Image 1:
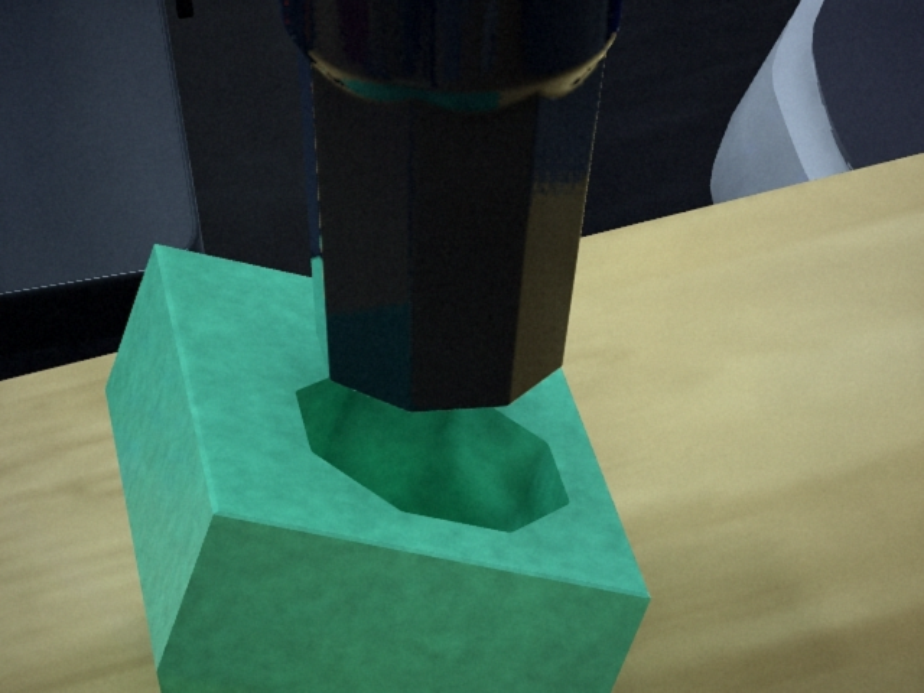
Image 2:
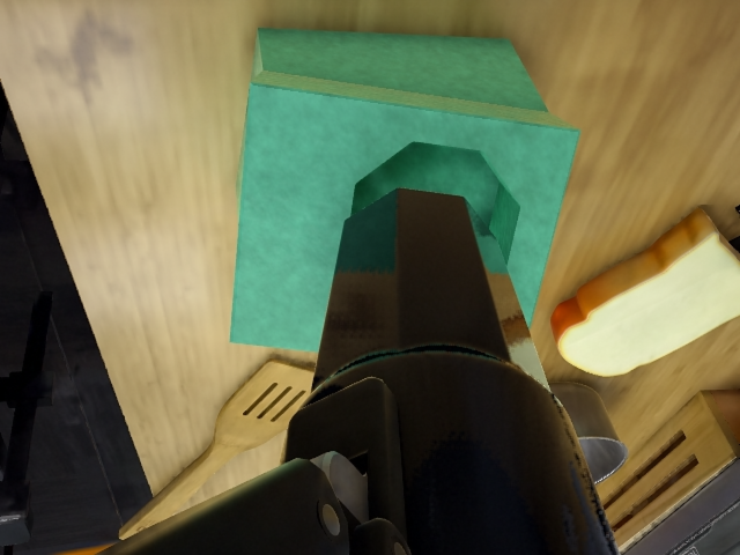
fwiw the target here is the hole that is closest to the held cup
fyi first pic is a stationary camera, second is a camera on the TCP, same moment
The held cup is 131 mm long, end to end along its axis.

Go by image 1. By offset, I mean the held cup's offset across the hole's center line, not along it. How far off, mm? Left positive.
6 mm

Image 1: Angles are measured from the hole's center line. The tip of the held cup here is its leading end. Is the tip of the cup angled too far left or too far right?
Too far right

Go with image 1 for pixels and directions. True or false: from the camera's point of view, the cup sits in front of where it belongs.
False

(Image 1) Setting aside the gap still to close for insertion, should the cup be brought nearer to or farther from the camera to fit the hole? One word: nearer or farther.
nearer

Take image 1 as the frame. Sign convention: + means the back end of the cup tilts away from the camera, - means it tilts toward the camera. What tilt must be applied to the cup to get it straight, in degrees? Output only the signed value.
+6

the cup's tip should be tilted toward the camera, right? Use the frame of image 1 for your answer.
yes
